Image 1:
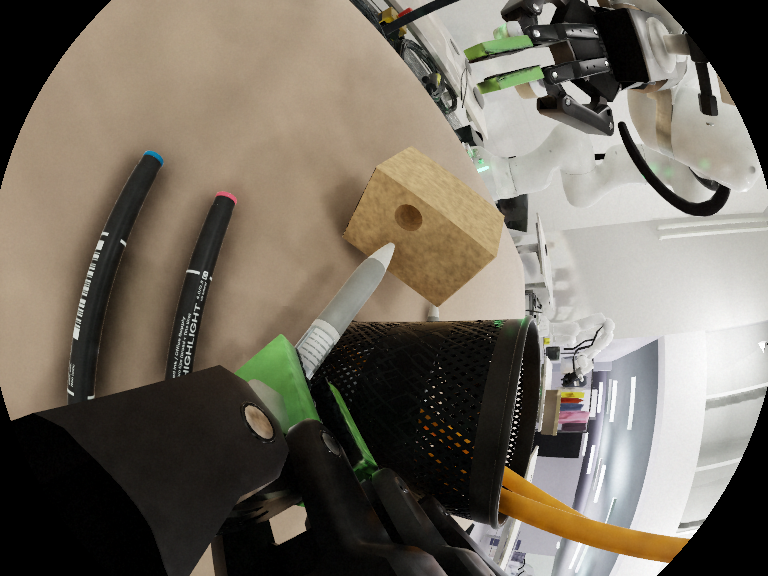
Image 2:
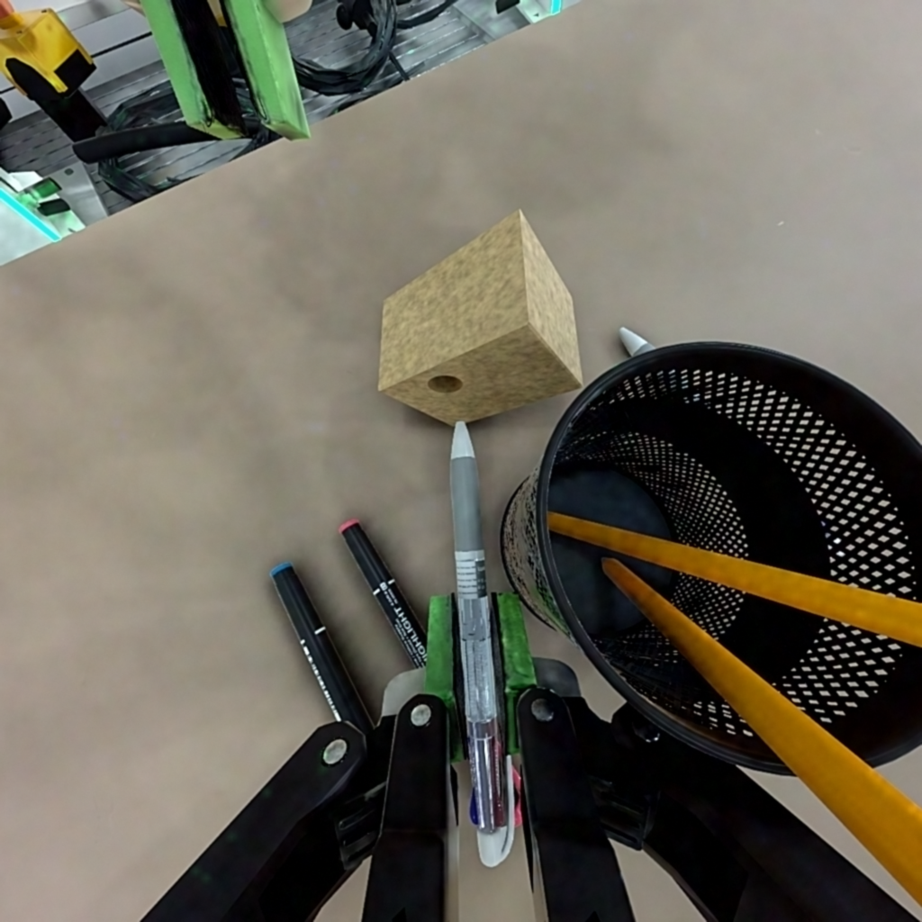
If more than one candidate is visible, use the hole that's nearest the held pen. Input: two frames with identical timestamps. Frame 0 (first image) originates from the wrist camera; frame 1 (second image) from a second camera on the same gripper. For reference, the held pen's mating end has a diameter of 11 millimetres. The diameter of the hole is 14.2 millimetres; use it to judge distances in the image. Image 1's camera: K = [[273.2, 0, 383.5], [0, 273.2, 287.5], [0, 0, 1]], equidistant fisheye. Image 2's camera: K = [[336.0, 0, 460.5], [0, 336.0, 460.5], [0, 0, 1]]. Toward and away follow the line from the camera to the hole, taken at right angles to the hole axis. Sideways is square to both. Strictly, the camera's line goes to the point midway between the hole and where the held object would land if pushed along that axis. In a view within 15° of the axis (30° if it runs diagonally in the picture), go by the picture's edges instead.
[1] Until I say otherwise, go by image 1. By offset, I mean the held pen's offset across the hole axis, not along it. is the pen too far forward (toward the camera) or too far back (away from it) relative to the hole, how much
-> too far back, 7.5 mm

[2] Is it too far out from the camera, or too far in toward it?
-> Too far out from the camera, 7.5 mm.

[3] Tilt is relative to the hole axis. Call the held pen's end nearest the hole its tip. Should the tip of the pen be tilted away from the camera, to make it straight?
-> Yes

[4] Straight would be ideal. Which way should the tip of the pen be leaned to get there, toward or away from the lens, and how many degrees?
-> Away from the lens, 5°

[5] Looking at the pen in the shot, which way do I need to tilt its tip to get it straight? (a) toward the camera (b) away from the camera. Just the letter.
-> b
